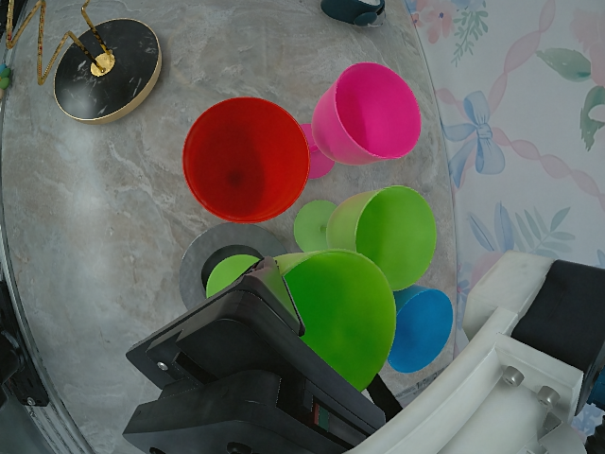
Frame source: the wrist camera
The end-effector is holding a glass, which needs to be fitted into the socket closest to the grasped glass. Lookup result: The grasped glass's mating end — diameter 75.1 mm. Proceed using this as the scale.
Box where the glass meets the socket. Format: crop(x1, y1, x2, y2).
crop(150, 194, 410, 454)
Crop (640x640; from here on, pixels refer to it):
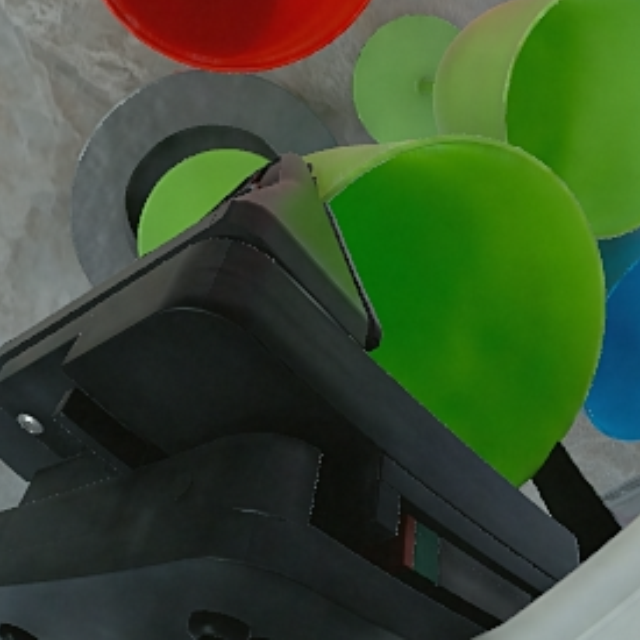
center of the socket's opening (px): (213, 215)

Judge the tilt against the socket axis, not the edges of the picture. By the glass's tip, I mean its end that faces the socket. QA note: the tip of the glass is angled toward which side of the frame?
Left

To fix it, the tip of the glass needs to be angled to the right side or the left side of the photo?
It needs to be angled to the right side.

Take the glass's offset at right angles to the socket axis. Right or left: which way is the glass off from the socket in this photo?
It's off to the right.

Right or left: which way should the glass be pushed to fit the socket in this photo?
It should be pushed to the left.
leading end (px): (227, 240)
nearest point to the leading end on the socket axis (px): (218, 228)
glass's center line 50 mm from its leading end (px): (265, 258)

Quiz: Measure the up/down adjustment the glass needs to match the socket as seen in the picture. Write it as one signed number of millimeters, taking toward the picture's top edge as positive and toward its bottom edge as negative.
+5.2 mm

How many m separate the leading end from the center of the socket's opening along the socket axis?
Hard to tell when looking along the axis: about 0.0010 to 0.0330 m. A side view would help.
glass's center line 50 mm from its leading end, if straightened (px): (243, 278)
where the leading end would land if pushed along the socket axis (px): (222, 226)

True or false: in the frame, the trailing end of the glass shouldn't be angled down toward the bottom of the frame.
False

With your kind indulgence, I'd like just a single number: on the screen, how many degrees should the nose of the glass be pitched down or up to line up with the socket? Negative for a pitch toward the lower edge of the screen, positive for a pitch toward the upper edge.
+7°
